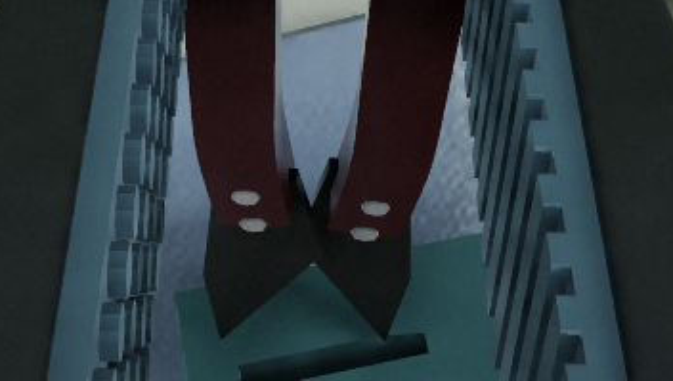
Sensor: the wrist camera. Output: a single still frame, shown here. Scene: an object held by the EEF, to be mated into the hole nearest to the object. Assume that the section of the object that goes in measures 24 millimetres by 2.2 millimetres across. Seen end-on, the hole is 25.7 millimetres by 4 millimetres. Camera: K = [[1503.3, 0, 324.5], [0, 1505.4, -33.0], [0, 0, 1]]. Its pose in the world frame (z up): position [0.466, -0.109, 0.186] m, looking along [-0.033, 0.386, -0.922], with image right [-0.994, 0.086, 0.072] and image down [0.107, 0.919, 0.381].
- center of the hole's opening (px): (333, 359)
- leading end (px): (303, 335)
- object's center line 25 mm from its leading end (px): (307, 261)
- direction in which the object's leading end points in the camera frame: [-0.03, 0.56, 0.83]
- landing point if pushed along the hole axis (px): (304, 342)
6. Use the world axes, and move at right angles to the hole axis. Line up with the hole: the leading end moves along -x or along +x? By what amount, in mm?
4 mm -x
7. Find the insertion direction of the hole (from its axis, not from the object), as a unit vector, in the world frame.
[0.00, 0.86, -0.51]
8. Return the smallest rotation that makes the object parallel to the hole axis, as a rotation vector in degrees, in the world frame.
[3, 2, 3]
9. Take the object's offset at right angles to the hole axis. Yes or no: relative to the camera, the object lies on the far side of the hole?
Yes
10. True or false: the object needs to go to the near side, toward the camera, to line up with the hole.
True
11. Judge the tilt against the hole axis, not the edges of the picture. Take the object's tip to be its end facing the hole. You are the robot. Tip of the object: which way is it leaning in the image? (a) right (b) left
b
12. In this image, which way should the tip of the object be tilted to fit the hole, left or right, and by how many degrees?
Right, 3.8 degrees
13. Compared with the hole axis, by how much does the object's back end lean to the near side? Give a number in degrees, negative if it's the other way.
2.8
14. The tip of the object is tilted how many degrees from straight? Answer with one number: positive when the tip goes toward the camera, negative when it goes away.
-2.8°
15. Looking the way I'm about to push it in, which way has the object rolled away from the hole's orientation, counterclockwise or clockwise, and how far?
Clockwise, 10.4°.
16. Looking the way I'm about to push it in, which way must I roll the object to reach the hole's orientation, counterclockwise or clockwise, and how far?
Counterclockwise, 10.4°.
